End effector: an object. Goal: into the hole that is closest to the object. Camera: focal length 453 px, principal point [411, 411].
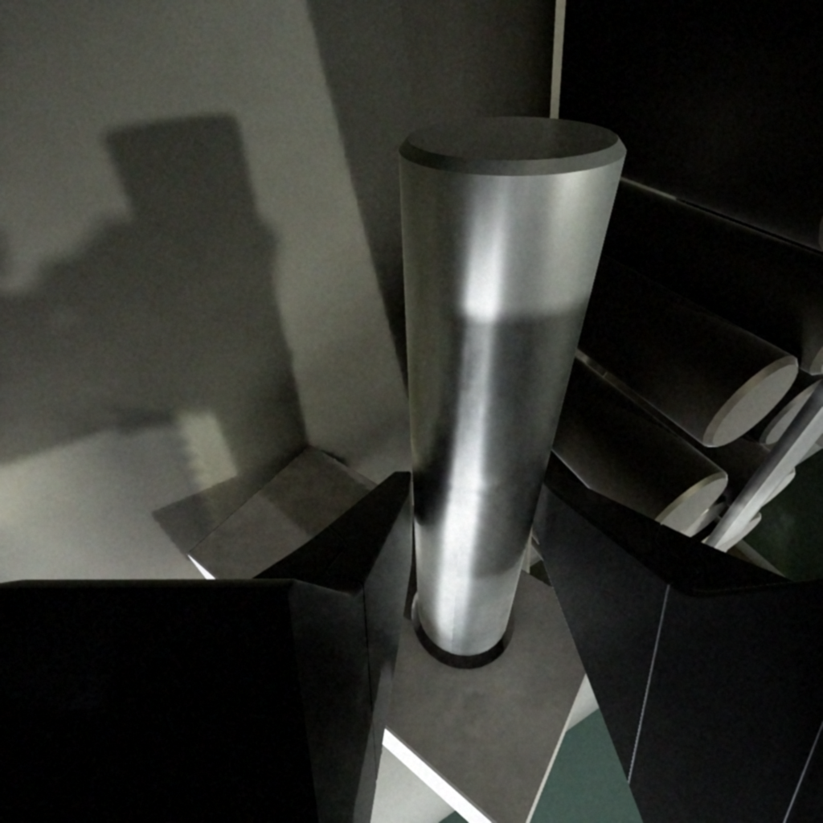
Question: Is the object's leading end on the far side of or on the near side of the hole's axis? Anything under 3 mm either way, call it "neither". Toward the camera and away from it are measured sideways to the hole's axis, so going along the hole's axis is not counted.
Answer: neither

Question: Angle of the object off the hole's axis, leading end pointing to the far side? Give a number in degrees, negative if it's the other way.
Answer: -3
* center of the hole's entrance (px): [462, 612]
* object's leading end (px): [462, 609]
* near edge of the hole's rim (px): [456, 668]
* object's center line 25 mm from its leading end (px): [466, 568]
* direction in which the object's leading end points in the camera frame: [0.03, 0.75, 0.66]
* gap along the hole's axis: 1 mm
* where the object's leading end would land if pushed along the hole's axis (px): [462, 611]
